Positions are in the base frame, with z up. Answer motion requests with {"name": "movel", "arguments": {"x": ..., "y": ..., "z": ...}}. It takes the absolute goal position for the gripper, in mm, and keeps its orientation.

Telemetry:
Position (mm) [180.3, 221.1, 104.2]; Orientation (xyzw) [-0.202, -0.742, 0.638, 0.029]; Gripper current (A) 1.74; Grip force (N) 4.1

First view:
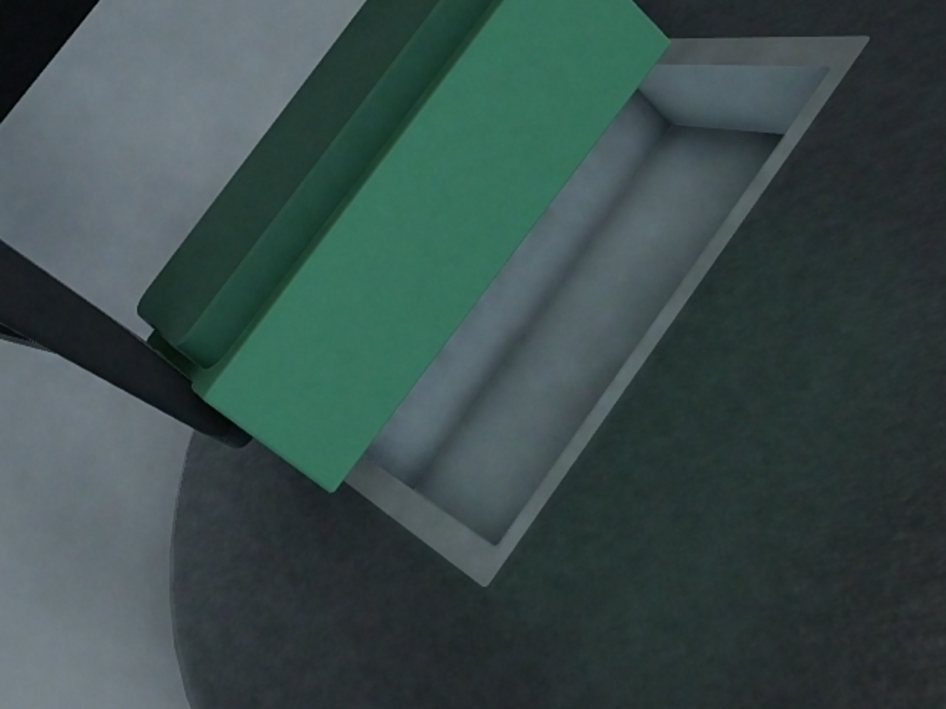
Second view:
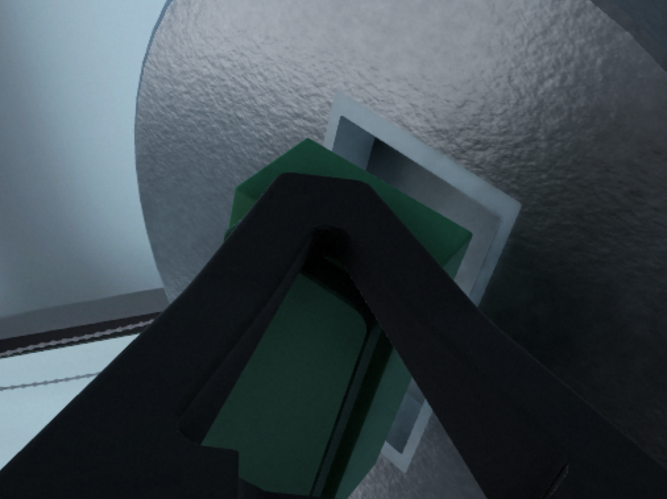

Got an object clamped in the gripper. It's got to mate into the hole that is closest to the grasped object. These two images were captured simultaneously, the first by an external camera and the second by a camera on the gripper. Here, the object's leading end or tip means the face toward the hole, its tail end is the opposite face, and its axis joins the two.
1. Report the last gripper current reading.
1.74 A
